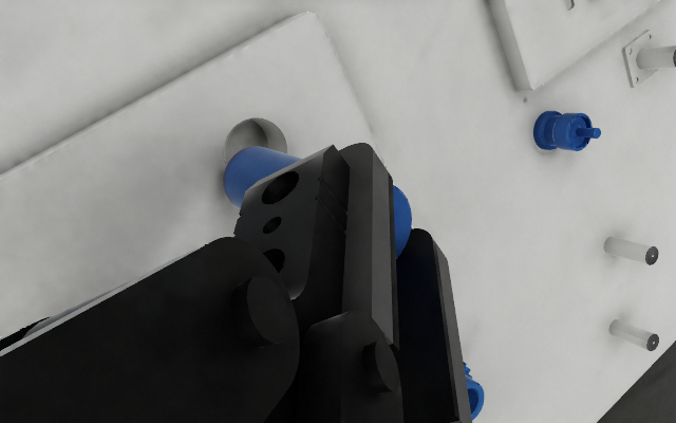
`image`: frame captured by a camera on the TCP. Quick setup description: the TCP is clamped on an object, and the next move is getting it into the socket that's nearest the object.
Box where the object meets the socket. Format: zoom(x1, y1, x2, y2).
zoom(140, 100, 330, 290)
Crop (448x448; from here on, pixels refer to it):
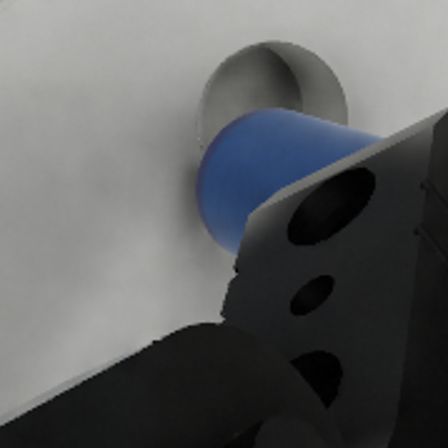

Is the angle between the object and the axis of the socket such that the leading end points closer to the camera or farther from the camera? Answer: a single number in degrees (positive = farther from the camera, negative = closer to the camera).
-6

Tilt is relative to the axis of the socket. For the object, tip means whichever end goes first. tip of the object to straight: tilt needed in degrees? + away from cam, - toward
+6°

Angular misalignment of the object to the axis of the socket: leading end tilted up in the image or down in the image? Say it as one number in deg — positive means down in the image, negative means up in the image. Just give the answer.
-1

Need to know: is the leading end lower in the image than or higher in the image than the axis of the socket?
lower

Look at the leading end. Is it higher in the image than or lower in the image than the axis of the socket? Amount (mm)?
6.6 mm lower

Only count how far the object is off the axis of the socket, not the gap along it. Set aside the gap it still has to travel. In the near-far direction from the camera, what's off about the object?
It's too near the camera.

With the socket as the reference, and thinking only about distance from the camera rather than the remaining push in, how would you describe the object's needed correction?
Further from the camera
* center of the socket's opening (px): (274, 121)
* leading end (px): (267, 185)
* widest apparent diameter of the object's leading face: 156 px
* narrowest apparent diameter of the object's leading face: 140 px
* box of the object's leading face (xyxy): [194, 107, 337, 261]
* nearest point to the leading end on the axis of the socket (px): (296, 126)
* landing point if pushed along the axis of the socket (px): (247, 177)
